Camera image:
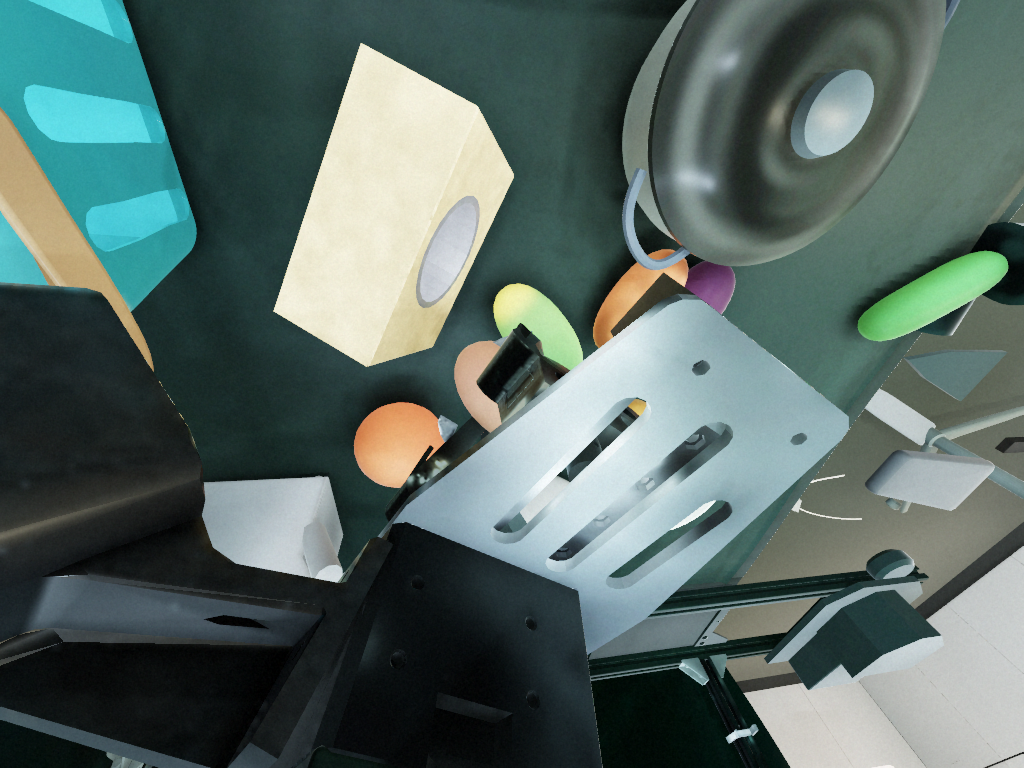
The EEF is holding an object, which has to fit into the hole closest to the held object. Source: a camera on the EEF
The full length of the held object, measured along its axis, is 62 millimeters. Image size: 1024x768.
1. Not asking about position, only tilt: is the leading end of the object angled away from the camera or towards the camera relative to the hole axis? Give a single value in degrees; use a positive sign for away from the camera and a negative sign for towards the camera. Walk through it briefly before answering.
If it were straight, the object would be seen about 78° from end-on
It's seen about 74° from end-on
Its back end leans 78 - 74 = 4° towards the camera, so its leading end points away from the camera
=> 4

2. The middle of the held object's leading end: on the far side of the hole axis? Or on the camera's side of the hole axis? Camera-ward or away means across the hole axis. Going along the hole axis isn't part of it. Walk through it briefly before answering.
Leading end at (462, 352), hole at (449, 255)
Gap along the axis ≈ 21.1 mm
Pushed straight in, it lands at (425, 330)
Its miss has a component of 13.6 px away from the camera
Scale that way ≈ 0.78 px/mm
Offset = 13.6 / 0.78 = 17.4 mm
=> Far side

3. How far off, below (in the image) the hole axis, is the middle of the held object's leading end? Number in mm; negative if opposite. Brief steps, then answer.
Leading end at (462, 352), hole at (449, 255)
Gap along the axis ≈ 21.1 mm
Pushed straight in, it lands at (425, 330)
Its miss has a component of 76.8 px down in the image
Scale that way ≈ 2.22 px/mm
Offset = 76.8 / 2.22 = 34.6 mm
=> 34.6

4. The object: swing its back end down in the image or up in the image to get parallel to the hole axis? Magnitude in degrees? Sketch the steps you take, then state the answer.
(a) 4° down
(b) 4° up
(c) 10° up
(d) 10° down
Leading end at (462, 352)
10 mm back along its center line: (477, 365)
If it were straight, that would be at (480, 362)
The difference has a component of 3.7 px down in the image
At about 2.08 px/mm, that's 3.7 / 2.08 = 1.8 mm
Its back end leans asin(1.8 / 10) = 10° that way, so its leading end points up in the image
=> c
